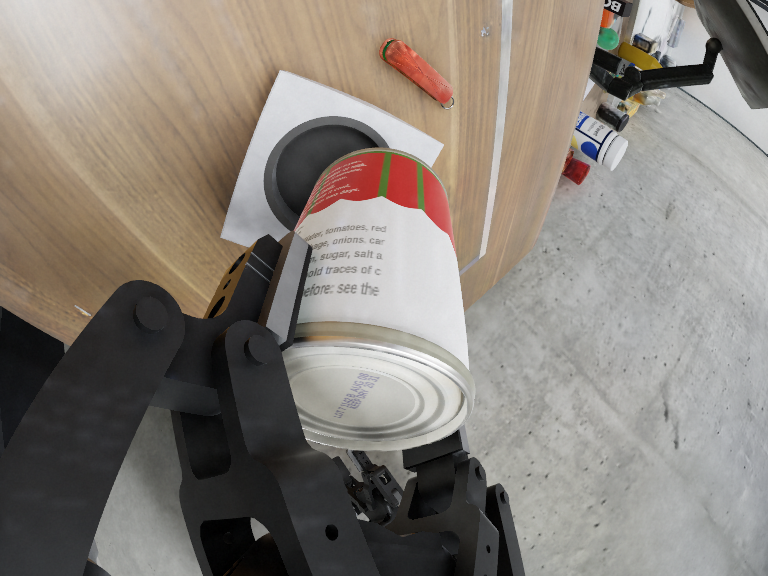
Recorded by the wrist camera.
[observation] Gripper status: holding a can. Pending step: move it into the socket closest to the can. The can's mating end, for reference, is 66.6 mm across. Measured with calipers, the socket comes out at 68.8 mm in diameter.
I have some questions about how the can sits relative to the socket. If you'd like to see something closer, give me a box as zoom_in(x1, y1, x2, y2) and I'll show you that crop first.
zoom_in(220, 40, 650, 470)
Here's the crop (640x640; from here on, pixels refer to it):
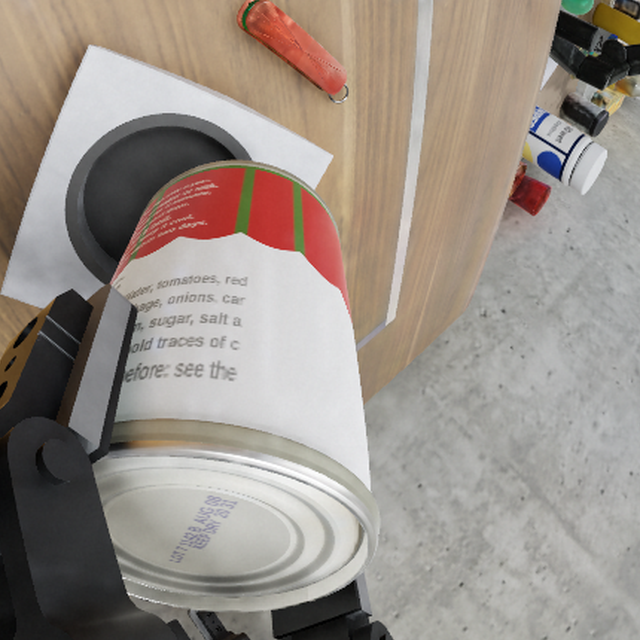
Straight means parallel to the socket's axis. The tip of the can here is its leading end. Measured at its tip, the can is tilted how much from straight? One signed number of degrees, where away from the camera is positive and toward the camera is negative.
-8°
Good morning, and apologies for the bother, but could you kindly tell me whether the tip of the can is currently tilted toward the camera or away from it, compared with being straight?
Toward
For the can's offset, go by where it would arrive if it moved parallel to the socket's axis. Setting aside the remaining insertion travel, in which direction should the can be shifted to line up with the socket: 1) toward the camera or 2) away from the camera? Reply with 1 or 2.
1
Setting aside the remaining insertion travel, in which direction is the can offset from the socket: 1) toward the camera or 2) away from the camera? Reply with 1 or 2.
2
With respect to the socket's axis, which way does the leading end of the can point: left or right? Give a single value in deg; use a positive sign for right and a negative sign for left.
+13
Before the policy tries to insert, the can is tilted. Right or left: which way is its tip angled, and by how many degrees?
Right, 13 degrees
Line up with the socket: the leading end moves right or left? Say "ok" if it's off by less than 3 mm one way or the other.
Left
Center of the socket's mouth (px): [165, 212]
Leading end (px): [237, 254]
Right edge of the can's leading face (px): [341, 249]
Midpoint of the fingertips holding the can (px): [212, 426]
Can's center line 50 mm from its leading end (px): [222, 361]
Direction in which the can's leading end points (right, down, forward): [0.07, -0.70, 0.71]
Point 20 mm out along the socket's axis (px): [165, 228]
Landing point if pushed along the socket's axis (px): [224, 217]
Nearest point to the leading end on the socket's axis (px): [165, 249]
